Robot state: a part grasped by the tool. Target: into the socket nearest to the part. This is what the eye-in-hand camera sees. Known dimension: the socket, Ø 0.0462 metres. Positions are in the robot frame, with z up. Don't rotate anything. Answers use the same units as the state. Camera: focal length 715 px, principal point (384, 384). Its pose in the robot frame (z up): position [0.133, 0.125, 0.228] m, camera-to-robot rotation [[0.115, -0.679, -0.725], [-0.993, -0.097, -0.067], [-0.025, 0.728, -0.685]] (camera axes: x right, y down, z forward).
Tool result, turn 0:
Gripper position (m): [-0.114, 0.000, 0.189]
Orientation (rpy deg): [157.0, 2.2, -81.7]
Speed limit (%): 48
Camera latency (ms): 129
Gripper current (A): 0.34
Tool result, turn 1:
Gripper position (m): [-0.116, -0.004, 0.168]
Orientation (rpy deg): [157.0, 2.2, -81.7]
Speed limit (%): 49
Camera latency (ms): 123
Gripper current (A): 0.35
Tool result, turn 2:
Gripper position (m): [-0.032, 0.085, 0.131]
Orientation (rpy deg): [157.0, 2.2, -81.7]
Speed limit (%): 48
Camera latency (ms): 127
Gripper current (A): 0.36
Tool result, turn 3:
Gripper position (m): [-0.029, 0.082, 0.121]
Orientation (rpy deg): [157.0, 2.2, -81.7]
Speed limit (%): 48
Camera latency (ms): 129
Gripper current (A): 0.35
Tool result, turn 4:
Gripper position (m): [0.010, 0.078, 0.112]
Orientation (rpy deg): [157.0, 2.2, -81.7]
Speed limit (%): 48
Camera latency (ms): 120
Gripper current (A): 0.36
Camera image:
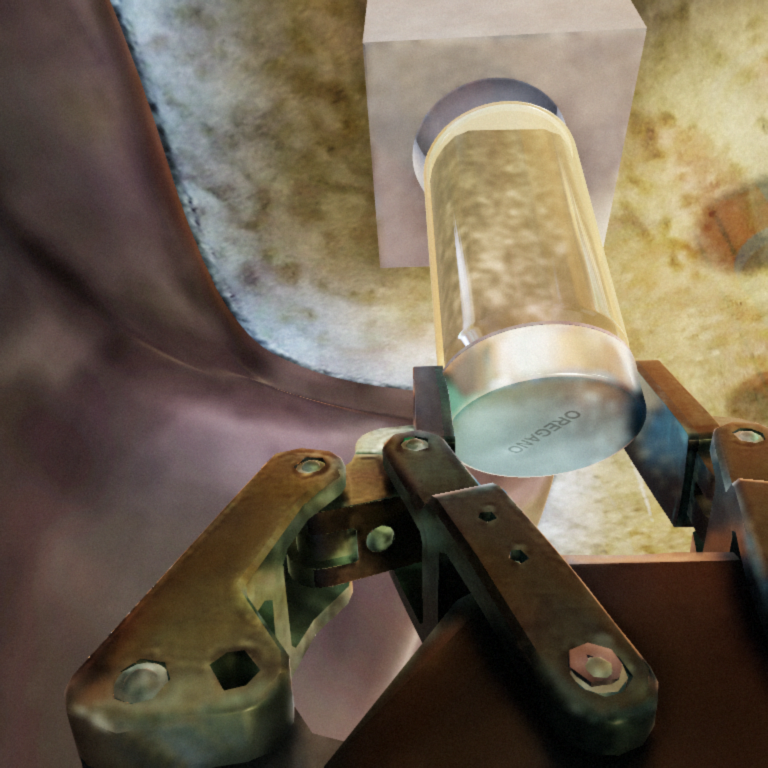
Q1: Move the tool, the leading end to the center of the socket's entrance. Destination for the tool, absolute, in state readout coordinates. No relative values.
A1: [0.009, 0.080, 0.105]
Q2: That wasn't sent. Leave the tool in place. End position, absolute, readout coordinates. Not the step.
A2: [0.010, 0.078, 0.112]
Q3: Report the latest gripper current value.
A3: 0.36 A
